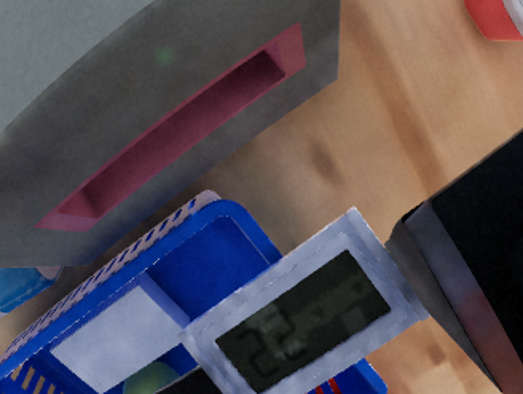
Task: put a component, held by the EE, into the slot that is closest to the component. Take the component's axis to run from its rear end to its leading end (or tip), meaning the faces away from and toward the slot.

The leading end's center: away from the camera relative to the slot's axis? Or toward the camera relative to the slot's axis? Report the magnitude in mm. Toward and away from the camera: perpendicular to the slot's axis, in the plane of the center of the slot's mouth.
Away, 19.2 mm

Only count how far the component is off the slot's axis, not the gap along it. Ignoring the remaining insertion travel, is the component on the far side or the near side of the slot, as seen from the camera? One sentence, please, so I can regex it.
It is on the far side.

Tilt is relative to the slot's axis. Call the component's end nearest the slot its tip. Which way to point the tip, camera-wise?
Away from the camera.

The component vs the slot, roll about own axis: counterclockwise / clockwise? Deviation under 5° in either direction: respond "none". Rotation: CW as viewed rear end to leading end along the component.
Counterclockwise
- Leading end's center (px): [264, 271]
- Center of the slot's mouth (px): [173, 138]
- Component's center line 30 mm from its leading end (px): [330, 358]
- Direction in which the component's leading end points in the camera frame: [-0.59, -0.81, 0.03]
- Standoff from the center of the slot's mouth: 37.2 mm
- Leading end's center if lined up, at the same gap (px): [261, 269]
